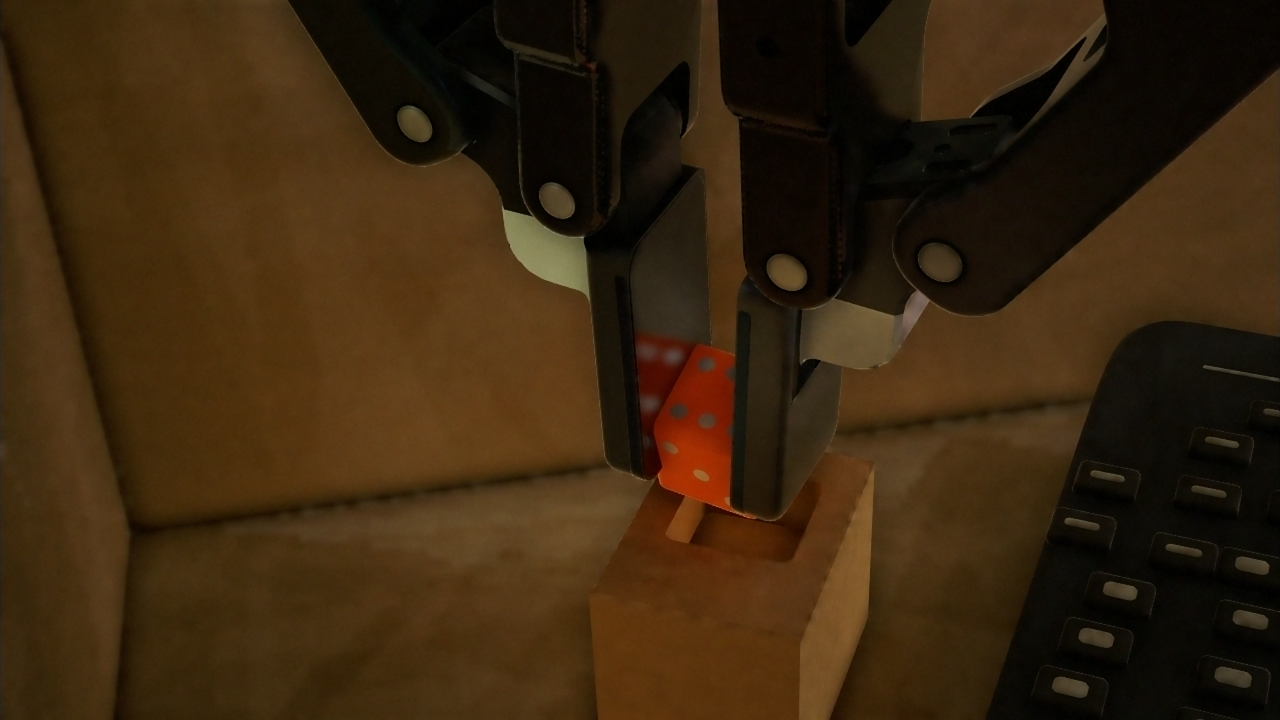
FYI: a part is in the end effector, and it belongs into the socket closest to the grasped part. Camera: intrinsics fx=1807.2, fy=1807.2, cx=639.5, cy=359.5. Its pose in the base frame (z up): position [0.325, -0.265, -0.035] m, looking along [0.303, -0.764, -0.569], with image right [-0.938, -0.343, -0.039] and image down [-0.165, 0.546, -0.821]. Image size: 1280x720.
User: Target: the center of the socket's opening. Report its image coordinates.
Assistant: (745, 510)
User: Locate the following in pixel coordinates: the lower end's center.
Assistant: (731, 463)
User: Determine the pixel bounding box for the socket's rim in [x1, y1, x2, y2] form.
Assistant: [662, 460, 826, 564]
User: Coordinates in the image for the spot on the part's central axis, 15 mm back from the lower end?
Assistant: (721, 398)
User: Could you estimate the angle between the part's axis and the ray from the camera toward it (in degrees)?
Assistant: 35°
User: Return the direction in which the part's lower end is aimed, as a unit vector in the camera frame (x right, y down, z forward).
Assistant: [0.13, 0.61, 0.78]
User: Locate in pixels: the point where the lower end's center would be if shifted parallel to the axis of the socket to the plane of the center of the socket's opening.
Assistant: (731, 487)
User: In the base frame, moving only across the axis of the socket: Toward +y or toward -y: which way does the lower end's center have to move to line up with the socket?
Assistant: +y
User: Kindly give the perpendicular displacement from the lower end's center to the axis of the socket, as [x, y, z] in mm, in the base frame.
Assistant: [-3.3, 4.1, 0.0]
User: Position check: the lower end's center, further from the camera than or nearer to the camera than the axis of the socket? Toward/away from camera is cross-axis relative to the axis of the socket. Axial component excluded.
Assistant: Further
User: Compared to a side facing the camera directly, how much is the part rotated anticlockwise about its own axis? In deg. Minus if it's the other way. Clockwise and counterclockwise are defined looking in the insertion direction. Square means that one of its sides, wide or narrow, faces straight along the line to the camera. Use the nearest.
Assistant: -32
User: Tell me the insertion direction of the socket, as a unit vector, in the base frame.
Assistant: [0.00, 0.00, -1.00]
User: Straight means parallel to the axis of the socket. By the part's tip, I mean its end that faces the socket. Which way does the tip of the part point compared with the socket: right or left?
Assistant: Right
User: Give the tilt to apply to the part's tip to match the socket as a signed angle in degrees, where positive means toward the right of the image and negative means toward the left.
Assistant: -4°
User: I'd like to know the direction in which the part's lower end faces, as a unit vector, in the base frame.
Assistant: [0.02, -0.30, -0.95]
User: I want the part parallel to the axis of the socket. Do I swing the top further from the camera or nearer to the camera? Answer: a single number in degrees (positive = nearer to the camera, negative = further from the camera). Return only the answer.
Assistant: -17
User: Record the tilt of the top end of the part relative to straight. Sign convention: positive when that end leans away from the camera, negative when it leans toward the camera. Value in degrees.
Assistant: -17°
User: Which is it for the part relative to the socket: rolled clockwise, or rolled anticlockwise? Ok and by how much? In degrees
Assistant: Clockwise, 8°
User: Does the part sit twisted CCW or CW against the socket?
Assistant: It sits twisted 8° CW.
